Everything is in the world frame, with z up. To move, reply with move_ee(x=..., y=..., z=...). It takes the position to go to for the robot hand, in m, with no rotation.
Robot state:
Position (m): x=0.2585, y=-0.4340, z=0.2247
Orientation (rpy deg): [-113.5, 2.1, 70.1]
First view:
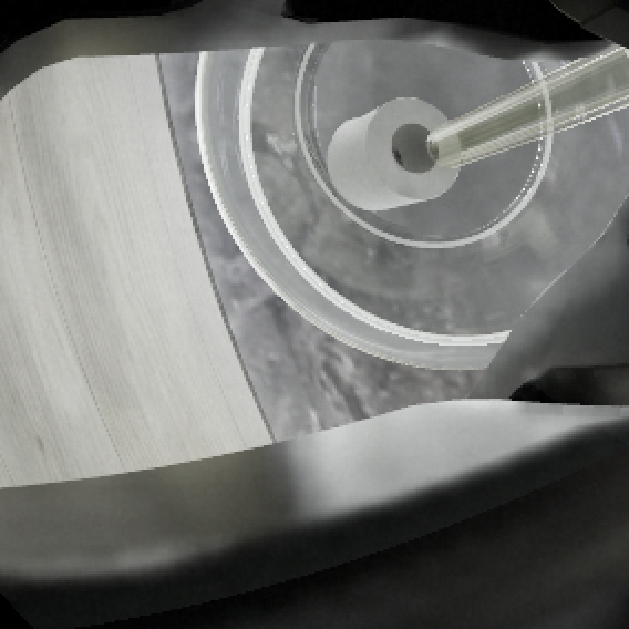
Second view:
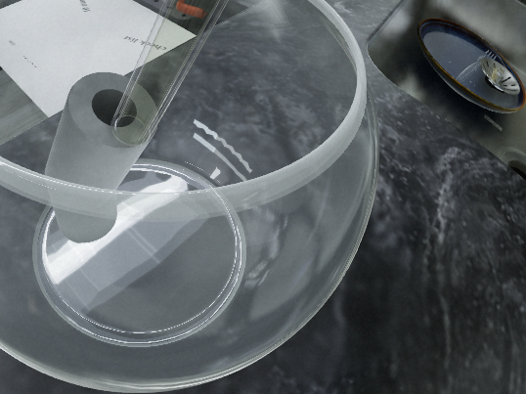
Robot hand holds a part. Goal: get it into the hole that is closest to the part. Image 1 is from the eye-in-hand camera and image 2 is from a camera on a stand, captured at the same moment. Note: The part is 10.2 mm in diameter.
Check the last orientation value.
[-113.5, 2.1, 70.1]
